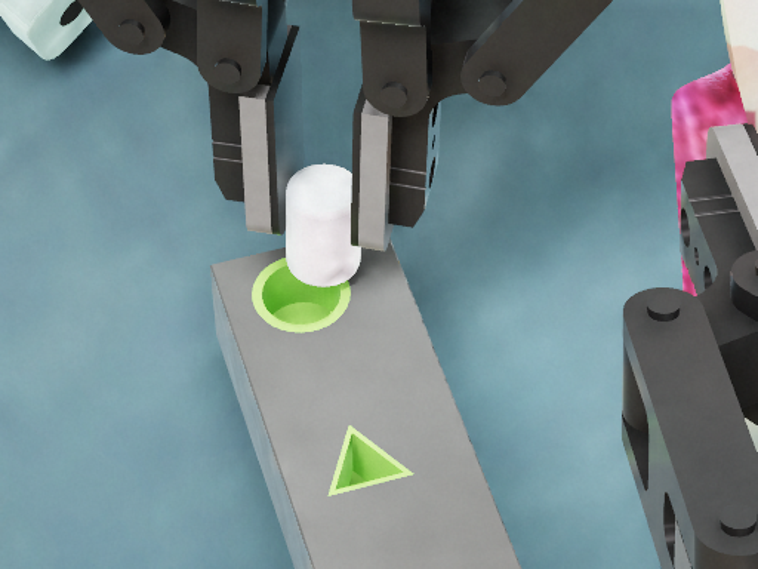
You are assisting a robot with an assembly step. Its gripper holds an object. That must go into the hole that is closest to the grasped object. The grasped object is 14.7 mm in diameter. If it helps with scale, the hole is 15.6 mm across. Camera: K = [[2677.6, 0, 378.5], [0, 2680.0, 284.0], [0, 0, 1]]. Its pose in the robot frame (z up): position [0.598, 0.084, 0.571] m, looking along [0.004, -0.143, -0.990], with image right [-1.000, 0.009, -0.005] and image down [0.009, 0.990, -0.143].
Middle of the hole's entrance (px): (301, 293)
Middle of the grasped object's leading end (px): (323, 262)
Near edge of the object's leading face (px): (324, 289)
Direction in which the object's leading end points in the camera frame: [-0.02, 0.68, 0.73]
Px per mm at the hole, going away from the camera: 3.9
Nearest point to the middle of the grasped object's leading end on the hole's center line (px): (300, 287)
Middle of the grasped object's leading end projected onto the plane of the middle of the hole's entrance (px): (323, 268)
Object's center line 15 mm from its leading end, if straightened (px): (321, 214)
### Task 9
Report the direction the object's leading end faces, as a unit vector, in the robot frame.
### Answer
[0.03, 0.57, -0.82]
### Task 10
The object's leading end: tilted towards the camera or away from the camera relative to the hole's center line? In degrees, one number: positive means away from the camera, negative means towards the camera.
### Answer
-4
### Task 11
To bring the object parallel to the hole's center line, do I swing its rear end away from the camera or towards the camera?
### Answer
Towards
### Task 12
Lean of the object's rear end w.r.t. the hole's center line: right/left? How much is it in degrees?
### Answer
2 degrees right
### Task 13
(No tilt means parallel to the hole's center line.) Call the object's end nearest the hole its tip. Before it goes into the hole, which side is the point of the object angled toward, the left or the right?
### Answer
It's angled toward the left.
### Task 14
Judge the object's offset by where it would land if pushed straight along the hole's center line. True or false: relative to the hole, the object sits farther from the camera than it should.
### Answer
True
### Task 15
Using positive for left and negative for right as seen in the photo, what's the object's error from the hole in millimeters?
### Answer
-5 mm
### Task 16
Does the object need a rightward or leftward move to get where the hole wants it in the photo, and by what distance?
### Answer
Leftward, 5 mm
